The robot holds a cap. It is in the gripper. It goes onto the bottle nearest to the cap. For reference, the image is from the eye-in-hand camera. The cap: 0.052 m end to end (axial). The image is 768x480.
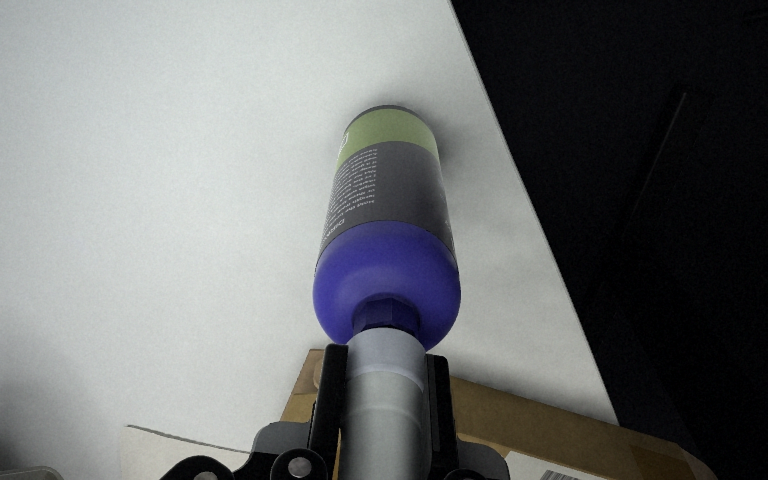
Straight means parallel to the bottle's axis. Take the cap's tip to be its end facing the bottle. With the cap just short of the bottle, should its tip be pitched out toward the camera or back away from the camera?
Back away from the camera
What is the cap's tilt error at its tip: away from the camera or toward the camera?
The tip is off by 5.3° toward the camera.
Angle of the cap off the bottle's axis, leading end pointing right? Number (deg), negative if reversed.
+1.6
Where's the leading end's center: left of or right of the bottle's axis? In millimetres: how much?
Left, 0.4 mm
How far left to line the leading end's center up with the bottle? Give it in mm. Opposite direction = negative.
-0.4
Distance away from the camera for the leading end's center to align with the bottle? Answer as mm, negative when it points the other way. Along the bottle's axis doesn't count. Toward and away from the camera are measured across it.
-3.0
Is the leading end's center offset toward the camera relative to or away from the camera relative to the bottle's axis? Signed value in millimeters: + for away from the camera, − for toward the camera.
+3.0
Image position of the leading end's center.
(384, 356)
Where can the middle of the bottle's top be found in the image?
(385, 346)
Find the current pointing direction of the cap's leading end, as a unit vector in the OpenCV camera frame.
[0.04, -0.59, 0.80]
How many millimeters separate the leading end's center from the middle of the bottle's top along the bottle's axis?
1.2 mm
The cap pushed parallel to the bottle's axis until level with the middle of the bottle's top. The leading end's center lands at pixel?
(384, 354)
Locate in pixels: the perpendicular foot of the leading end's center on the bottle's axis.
(385, 349)
